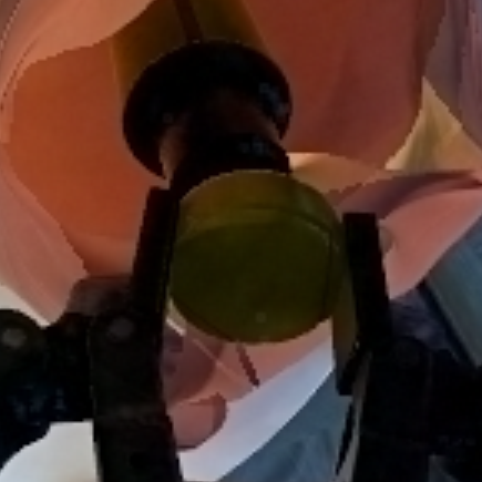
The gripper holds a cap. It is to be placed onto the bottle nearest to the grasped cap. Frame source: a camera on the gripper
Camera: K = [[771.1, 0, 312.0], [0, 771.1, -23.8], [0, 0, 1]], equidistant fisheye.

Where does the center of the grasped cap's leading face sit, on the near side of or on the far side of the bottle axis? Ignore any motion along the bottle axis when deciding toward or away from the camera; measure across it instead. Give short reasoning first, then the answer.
Leading end at [255, 238], bottle at [231, 182]
Gap along the axis ≈ 24.8 mm
Pushed straight on, it lands at [230, 169]
Its miss has a component of 12.2 px to the near side
Scale that way ≈ 2.77 px/mm
Offset = 12.2 / 2.77 = 4.4 mm
So: Near side
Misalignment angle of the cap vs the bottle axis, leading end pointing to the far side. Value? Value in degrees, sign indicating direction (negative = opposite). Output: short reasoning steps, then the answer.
Leading end at [255, 238]
10 mm back along its center line: [255, 267]
If it were straight, that would be at [267, 269]
The difference has a component of 4.8 px to the near side
At about 2.77 px/mm, that's 4.8 / 2.77 = 1.7 mm
Its back end leans asin(1.7 / 10) = 10° that way, so its leading end points to the far side
So: 10
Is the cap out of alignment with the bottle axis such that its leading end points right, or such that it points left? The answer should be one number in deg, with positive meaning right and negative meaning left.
13
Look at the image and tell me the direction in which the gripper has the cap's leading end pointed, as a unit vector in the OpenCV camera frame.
[-0.06, -0.36, 0.93]
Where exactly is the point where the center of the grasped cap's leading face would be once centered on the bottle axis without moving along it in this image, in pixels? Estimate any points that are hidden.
[256, 250]
